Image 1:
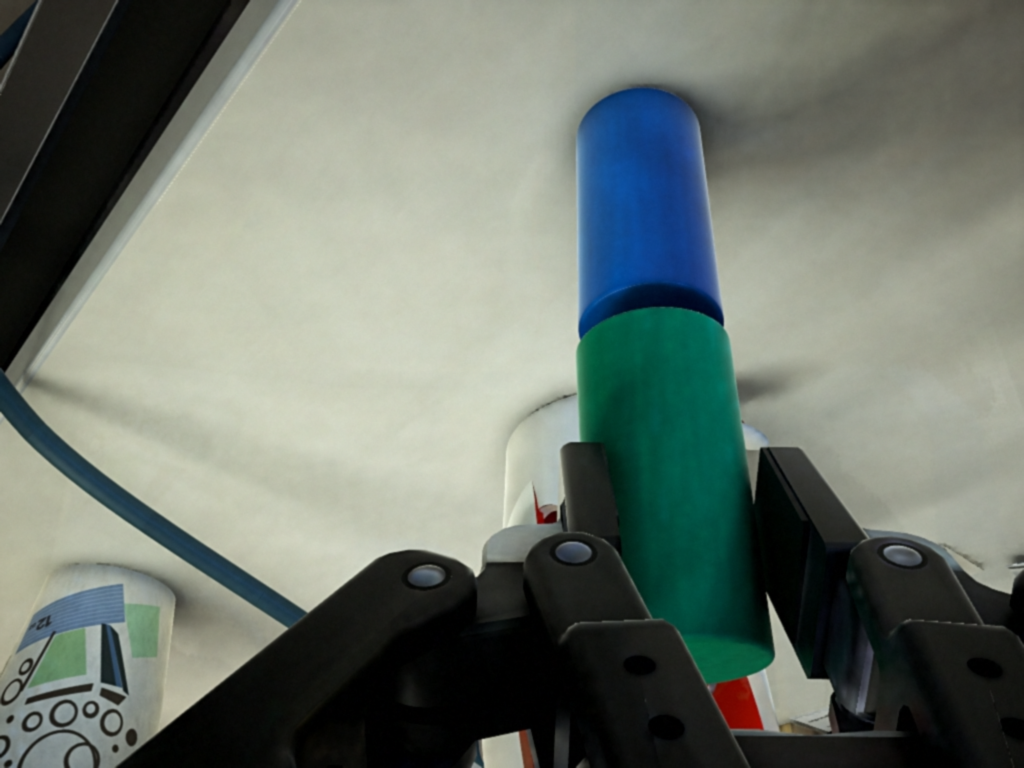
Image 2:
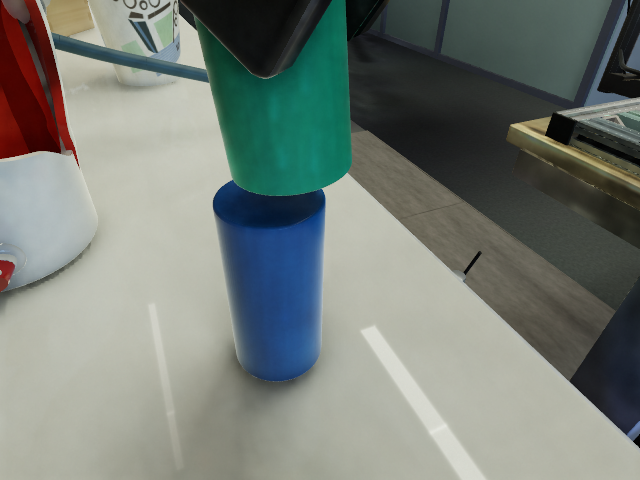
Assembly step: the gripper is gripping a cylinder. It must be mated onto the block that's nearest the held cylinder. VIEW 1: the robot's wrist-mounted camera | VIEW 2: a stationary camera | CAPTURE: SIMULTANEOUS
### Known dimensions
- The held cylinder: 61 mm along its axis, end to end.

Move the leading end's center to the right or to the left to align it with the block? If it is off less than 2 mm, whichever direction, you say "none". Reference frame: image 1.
none
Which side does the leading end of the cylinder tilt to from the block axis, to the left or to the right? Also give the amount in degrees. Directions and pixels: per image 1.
1 degree left
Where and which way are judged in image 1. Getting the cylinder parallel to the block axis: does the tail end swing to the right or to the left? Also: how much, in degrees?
1 degree left
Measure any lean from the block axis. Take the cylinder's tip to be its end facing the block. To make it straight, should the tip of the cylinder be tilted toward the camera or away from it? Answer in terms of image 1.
The tip should be tilted 6° away from the camera.
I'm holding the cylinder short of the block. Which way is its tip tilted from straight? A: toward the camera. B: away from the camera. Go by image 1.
A
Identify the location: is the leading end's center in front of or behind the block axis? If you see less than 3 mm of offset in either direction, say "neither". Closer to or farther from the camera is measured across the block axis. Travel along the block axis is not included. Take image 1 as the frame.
in front
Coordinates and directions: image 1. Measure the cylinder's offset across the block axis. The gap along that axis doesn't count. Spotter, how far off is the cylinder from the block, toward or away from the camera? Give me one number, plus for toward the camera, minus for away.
+6.5 mm
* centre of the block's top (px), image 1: (650, 331)
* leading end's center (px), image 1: (652, 349)
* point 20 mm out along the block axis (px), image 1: (656, 412)
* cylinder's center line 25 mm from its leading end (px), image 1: (663, 466)
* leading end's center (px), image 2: (291, 166)
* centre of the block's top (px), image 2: (269, 196)
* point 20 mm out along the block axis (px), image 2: (264, 122)
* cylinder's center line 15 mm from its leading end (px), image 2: (283, 105)
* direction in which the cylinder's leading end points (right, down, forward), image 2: [0.08, 0.80, 0.59]
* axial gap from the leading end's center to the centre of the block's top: 9.8 mm
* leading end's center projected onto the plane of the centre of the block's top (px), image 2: (292, 200)
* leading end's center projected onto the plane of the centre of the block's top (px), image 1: (649, 311)
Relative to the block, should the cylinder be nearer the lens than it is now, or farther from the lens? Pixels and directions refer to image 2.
Farther
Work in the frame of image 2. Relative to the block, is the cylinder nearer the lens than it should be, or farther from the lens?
Nearer
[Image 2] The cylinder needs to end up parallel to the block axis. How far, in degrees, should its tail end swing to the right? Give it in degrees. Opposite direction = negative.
6
